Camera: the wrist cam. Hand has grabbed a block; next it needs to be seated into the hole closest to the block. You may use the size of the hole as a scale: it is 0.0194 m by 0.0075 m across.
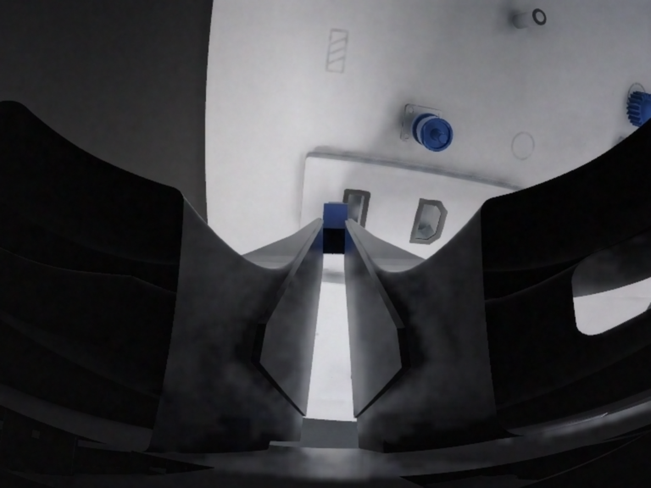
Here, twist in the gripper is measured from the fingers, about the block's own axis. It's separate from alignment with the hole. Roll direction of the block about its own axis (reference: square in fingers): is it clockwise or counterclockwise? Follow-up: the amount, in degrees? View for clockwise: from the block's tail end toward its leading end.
0 degrees

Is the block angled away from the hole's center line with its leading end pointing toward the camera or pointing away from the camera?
Away

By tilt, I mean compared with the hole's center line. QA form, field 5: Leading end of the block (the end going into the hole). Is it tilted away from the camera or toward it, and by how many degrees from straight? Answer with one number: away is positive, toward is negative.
10°

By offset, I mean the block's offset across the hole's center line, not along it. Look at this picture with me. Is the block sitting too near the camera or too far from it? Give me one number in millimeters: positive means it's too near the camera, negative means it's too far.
+1.2 mm

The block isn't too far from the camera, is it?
No, it isn't.

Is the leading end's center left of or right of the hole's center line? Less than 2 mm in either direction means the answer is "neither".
Left

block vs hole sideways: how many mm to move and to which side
8.5 mm, right
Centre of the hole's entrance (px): (353, 214)
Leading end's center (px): (335, 222)
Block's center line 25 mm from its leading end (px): (334, 240)
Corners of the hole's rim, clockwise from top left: (348, 194), (365, 196), (358, 233), (343, 231)
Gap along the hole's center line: 0.0103 m
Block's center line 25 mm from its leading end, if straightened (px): (335, 250)
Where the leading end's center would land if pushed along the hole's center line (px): (335, 213)
